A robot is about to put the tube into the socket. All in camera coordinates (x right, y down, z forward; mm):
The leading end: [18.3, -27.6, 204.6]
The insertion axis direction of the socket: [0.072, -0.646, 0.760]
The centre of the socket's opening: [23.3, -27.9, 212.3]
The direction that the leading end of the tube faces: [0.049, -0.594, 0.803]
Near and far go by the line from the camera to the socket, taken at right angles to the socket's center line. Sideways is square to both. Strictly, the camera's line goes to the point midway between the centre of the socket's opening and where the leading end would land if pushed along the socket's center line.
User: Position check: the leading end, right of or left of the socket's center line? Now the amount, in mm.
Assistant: Left, 4.2 mm

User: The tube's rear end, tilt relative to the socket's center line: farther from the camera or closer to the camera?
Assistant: Closer

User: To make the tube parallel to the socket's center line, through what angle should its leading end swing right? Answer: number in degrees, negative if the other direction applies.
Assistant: 1.6

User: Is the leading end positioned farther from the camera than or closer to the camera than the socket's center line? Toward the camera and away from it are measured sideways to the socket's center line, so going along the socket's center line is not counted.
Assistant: Closer
